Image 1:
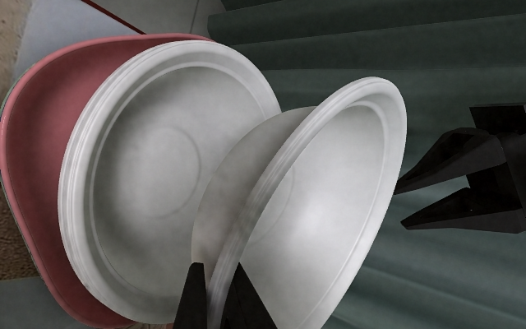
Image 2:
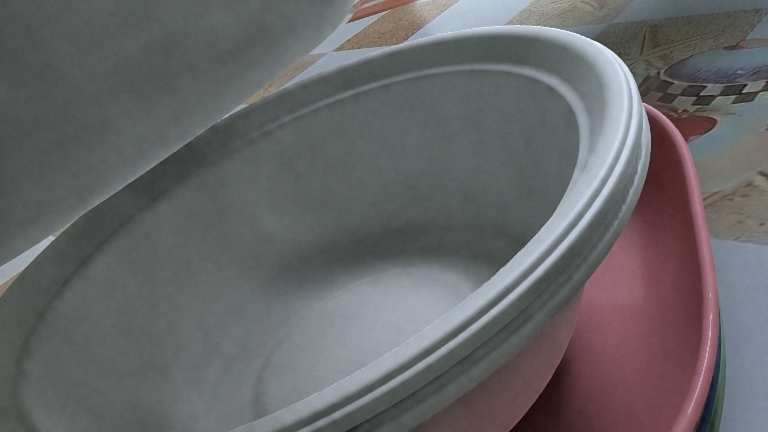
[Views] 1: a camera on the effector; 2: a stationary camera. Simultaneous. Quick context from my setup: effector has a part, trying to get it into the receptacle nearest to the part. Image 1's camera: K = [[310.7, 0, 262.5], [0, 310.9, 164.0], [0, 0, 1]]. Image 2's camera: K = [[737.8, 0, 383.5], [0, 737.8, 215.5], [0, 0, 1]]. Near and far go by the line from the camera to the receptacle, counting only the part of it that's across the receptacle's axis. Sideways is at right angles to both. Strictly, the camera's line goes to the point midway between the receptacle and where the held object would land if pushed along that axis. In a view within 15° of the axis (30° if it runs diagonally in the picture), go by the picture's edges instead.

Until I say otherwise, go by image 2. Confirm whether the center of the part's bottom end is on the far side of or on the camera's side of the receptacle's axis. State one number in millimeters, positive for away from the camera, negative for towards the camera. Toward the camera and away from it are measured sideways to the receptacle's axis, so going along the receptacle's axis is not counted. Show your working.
Image 2: leading end at (172, 145), receptacle at (276, 190)
Image 1: leading end at (258, 199), receptacle at (216, 185)
Let g be the gap along the axis, d the offset away from image 2's camera, and s the offset to the right in image 2
s ≈ -12.2 mm
In image 2 it looks 16.0 mm out along the axis: 0.93 g + 0.36 d + 0.02 s = 16.0
In image 1 it looks 1.7 mm across the axis (down is positive): 0.94 d - 0.33 s = 1.7
Solving: g = 18.4 mm, d = -2.5 mm
Final answer: -2.5

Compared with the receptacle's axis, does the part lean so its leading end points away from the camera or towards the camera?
towards

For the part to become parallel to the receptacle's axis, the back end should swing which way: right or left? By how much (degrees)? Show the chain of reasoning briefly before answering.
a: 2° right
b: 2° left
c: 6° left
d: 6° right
Leading end at (172, 145)
20 mm back along its center line: (98, 50)
If it were straight, that would be at (108, 44)
The difference has a component of 12.5 px left
At about 6.04 px/mm, that's 12.5 / 6.04 = 2.1 mm
Its back end leans asin(2.1 / 20) = 6° that way, so its leading end points right
Final answer: d

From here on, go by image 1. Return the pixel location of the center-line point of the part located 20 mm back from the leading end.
(289, 217)

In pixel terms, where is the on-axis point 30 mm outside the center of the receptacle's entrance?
(264, 197)

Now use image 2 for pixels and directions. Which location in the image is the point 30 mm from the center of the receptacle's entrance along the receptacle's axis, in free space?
(197, 52)

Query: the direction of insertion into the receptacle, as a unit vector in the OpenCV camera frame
[0.40, 0.80, 0.45]

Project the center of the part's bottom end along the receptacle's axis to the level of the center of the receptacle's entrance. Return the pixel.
(223, 226)

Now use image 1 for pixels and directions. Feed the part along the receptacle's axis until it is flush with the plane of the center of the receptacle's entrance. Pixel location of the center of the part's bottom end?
(231, 192)
